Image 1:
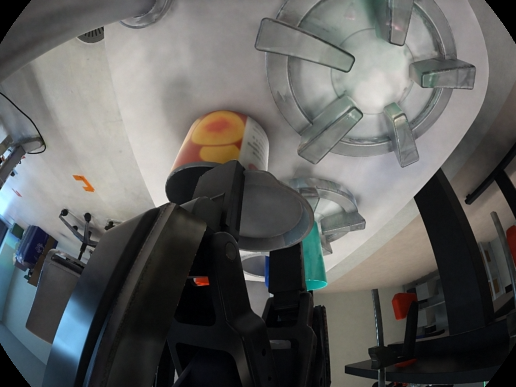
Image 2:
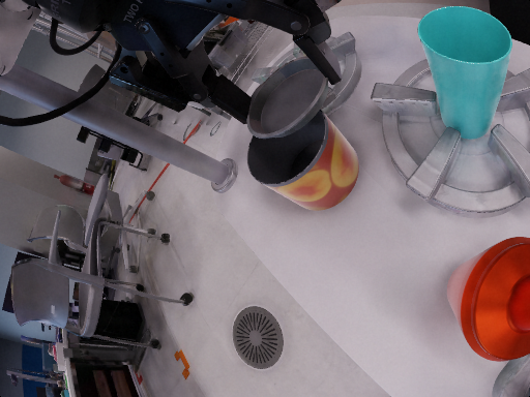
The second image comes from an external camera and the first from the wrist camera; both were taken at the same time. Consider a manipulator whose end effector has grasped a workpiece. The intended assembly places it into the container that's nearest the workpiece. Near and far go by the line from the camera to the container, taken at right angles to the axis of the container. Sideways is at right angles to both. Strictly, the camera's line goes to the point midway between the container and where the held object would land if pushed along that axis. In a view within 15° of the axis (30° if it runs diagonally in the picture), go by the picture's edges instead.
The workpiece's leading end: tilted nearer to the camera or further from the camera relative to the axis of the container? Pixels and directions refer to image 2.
nearer
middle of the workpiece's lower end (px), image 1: [254, 211]
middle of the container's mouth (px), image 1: [213, 202]
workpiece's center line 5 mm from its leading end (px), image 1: [253, 218]
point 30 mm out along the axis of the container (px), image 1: [203, 247]
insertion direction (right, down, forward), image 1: [0.06, -0.78, 0.62]
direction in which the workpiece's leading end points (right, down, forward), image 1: [0.06, -0.73, 0.68]
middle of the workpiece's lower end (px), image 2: [291, 101]
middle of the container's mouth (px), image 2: [282, 139]
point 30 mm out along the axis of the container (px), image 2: [250, 114]
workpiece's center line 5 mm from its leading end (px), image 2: [287, 96]
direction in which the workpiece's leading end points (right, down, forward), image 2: [0.69, 0.32, 0.65]
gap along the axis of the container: 6.4 mm
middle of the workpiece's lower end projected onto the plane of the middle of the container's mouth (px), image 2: [297, 106]
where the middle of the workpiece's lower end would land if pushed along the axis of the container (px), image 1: [255, 202]
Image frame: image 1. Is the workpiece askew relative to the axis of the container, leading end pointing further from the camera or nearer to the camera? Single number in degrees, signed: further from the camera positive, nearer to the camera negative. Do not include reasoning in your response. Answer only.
4.5
